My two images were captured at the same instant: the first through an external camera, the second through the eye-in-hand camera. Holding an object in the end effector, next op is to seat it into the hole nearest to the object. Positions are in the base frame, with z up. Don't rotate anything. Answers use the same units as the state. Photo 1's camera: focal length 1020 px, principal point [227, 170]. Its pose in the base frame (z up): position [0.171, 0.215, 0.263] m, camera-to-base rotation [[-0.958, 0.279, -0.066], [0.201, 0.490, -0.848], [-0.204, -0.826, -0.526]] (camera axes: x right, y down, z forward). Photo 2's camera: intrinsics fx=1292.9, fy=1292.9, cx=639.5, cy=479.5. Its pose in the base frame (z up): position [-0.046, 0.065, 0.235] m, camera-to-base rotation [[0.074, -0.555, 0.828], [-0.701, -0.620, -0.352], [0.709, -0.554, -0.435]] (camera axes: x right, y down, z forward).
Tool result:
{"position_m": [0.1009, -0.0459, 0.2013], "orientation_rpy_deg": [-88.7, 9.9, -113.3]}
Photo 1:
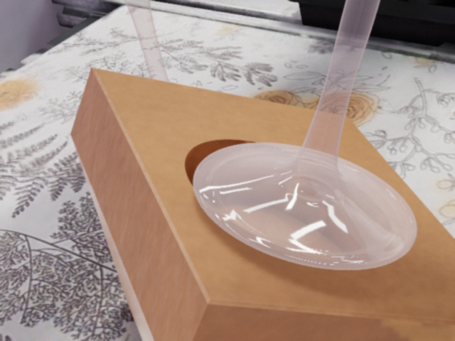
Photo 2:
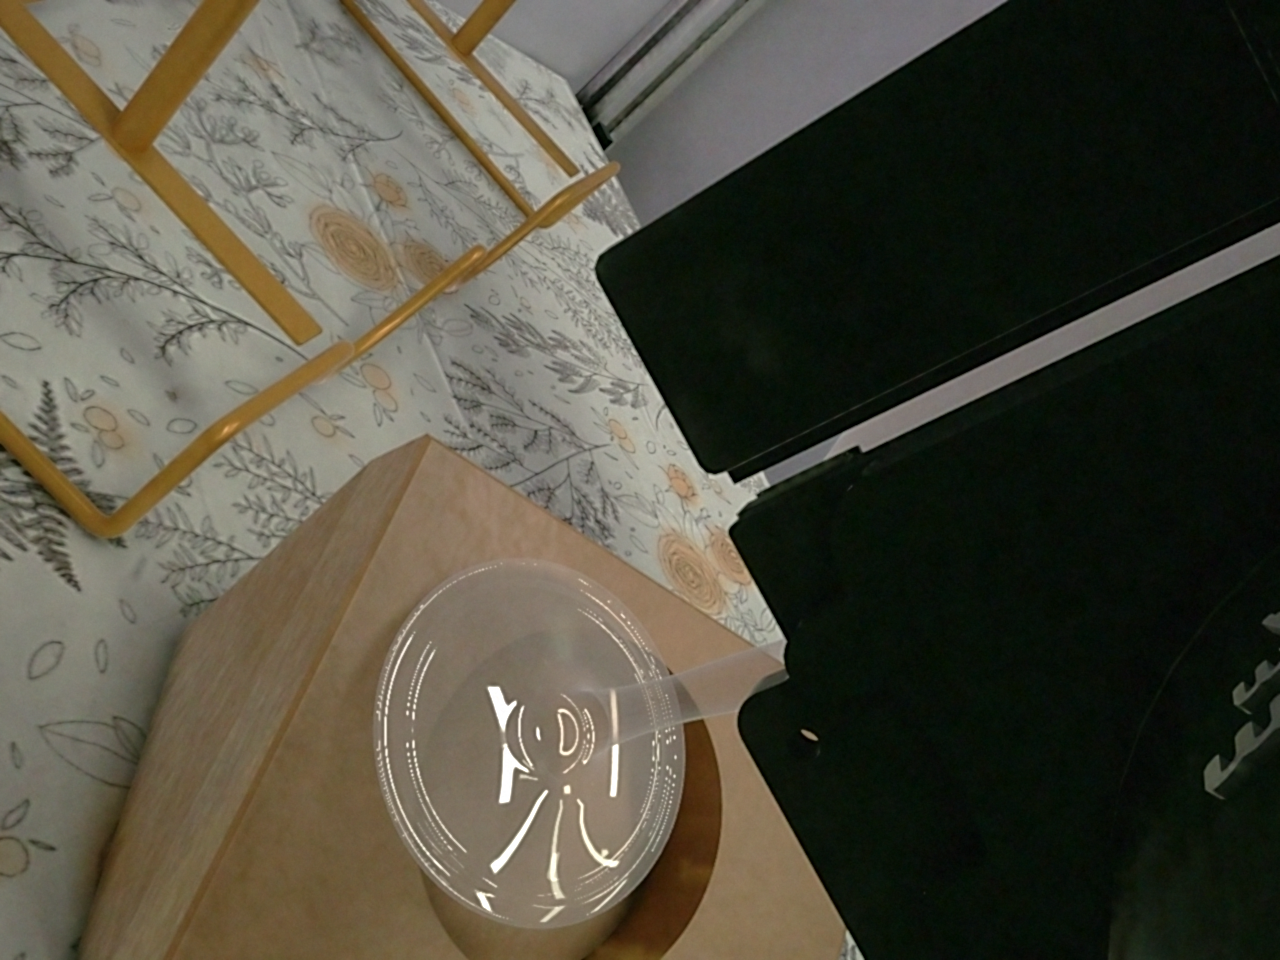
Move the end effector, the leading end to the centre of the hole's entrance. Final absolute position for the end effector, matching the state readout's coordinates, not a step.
[0.1018, -0.0656, 0.1924]
